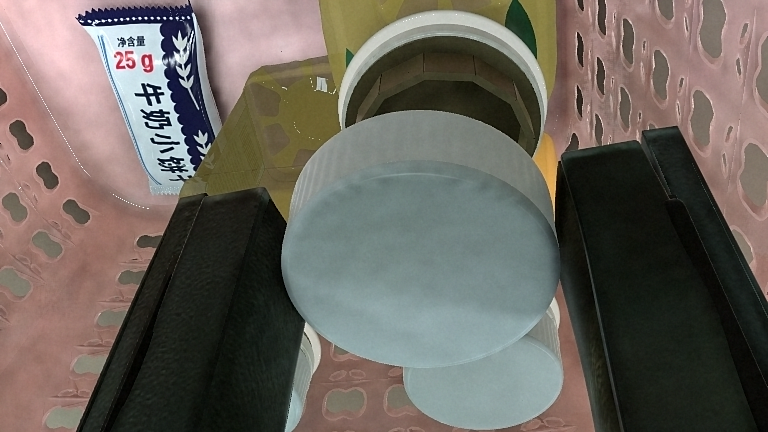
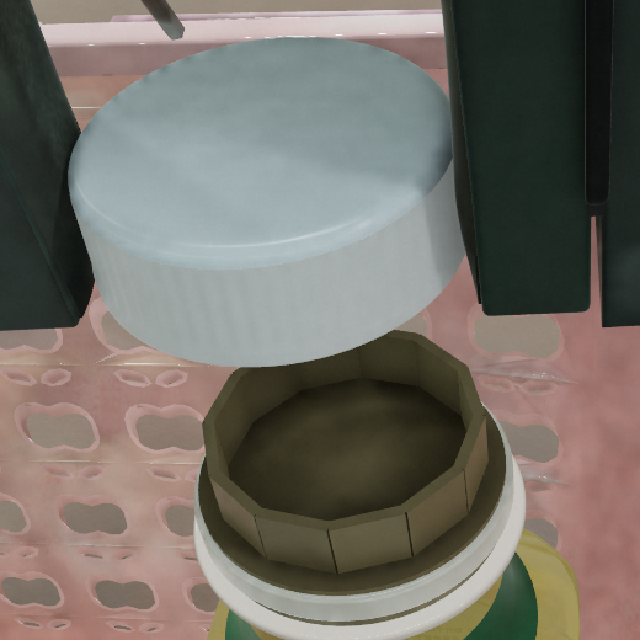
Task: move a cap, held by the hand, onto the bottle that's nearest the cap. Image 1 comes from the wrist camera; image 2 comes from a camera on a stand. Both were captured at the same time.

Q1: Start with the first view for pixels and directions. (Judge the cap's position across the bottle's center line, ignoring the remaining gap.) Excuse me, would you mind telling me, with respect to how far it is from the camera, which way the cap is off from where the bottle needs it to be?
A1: Too near the camera
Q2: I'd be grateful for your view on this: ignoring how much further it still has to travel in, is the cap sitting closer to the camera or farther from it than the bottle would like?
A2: closer
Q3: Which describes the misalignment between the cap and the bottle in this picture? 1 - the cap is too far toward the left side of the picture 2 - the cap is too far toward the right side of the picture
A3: 1
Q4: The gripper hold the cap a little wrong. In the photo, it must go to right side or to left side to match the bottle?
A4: Right side
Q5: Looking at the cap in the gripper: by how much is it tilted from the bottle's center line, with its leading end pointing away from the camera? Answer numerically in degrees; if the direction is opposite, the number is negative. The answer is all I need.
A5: -1
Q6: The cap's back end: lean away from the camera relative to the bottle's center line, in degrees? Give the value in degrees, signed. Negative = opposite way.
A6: 1
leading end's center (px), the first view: [419, 223]
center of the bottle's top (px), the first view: [442, 155]
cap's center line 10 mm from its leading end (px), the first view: [418, 269]
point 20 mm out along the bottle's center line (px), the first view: [444, 222]
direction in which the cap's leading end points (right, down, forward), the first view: [0.06, -0.62, 0.78]
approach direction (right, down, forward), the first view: [0.06, -0.61, 0.79]
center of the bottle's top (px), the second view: [342, 417]
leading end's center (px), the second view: [283, 239]
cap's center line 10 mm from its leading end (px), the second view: [265, 156]
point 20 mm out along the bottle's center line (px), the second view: [315, 282]
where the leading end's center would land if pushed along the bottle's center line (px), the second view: [318, 399]
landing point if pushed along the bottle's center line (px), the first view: [421, 144]
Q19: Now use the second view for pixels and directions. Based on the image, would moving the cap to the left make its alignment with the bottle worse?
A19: Yes
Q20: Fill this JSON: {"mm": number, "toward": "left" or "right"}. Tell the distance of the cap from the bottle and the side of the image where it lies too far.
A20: {"mm": 2.4, "toward": "left"}
